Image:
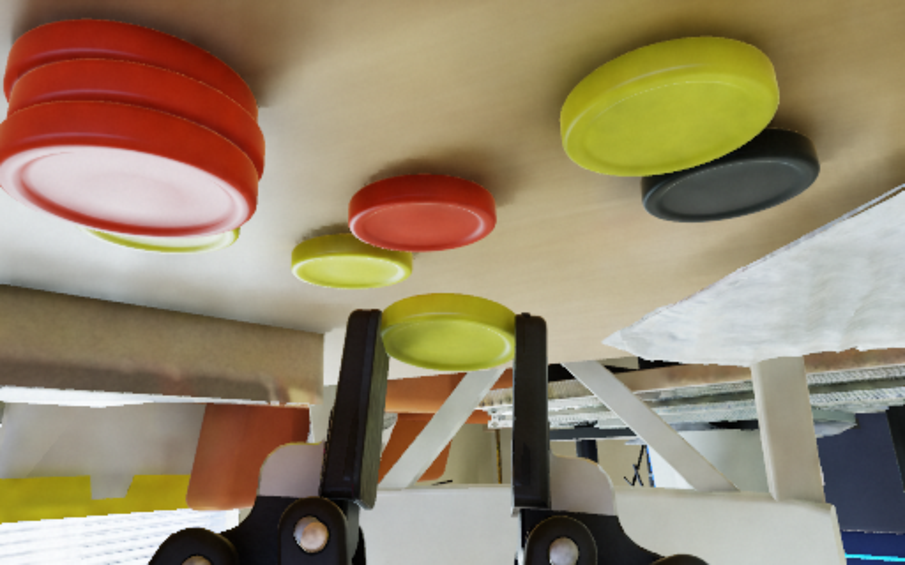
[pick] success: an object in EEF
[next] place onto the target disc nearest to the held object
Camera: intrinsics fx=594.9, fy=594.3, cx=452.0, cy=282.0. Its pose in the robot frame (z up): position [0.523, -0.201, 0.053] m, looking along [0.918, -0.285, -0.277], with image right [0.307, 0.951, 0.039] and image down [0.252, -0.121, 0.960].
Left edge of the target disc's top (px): [348, 231]
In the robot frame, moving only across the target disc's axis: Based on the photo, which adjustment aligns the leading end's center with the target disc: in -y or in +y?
-y
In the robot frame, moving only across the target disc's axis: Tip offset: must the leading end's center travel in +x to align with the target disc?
No
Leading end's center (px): [450, 324]
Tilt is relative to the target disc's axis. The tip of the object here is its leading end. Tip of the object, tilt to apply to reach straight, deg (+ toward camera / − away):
12°
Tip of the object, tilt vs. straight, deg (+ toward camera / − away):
-12°
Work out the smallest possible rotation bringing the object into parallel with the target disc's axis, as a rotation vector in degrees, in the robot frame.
[-1, 13, 0]
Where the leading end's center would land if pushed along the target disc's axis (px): [447, 243]
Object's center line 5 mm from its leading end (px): [449, 344]
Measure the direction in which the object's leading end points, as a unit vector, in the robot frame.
[0.23, 0.01, -0.97]
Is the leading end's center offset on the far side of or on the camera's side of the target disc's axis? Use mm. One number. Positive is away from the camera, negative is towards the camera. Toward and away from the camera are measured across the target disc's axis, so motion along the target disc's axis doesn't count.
9.2
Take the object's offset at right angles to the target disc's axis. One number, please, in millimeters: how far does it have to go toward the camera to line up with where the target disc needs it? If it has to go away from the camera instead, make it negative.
+9.2 mm
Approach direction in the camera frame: [-0.04, -0.96, 0.28]
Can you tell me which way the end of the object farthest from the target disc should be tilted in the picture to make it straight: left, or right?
Right
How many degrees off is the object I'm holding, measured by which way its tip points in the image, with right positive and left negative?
5°
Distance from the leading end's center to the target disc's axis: 10.6 mm
